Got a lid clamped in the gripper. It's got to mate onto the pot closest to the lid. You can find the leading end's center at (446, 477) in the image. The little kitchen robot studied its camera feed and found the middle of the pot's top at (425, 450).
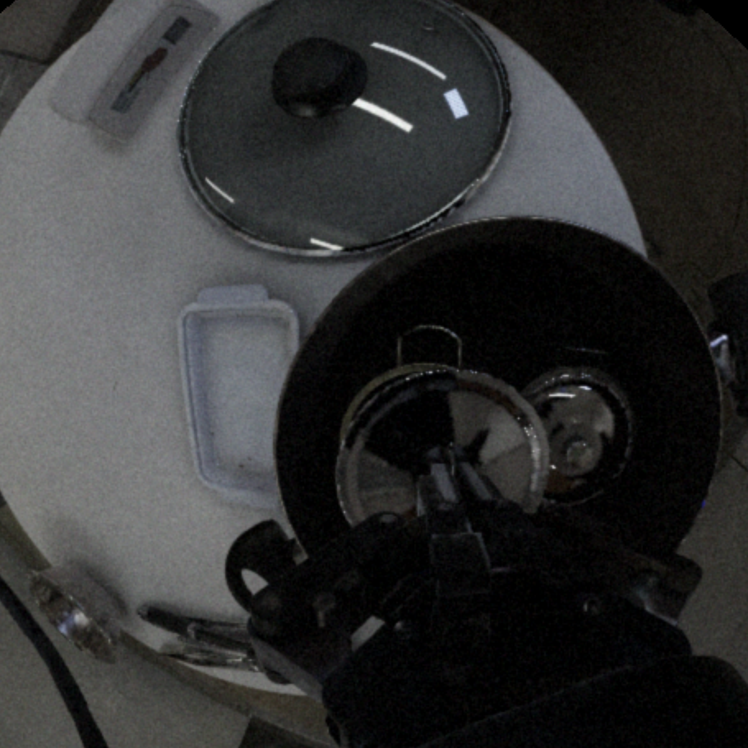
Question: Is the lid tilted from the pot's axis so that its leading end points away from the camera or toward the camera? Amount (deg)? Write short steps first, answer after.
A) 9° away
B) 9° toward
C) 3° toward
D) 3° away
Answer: Leading end at (446, 477)
10 mm back along its center line: (450, 487)
If it were straight, that would be at (447, 488)
The difference has a component of 1.1 px toward the camera
At about 2.0 px/mm, that's 1.1 / 2.0 = 0.6 mm
Its rear end leans asin(0.6 / 10) = 3° that way, so its leading end points away from the camera
So: D
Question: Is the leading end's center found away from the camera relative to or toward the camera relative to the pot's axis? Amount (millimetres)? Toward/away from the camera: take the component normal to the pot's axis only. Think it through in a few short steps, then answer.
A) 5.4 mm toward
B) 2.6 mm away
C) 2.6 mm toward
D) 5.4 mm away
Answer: Leading end at (446, 477), pot at (425, 450)
Gap along the axis ≈ 41.3 mm
Pushed straight on, it lands at (444, 441)
Its miss has a component of 8.9 px toward the camera
Scale that way ≈ 1.65 px/mm
Offset = 8.9 / 1.65 = 5.4 mm
So: A
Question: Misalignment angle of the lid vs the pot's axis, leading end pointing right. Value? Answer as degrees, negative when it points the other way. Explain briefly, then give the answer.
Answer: Leading end at (446, 477)
10 mm back along its center line: (450, 487)
If it were straight, that would be at (447, 488)
The difference has a component of 3.4 px right
At about 2.3 px/mm, that's 3.4 / 2.3 = 1.5 mm
Its rear end leans asin(1.5 / 10) = 9° that way, so its leading end points left
So: -9
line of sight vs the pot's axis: 25°
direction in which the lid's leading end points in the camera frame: [0.05, -0.34, 0.94]
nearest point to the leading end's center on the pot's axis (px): (423, 487)
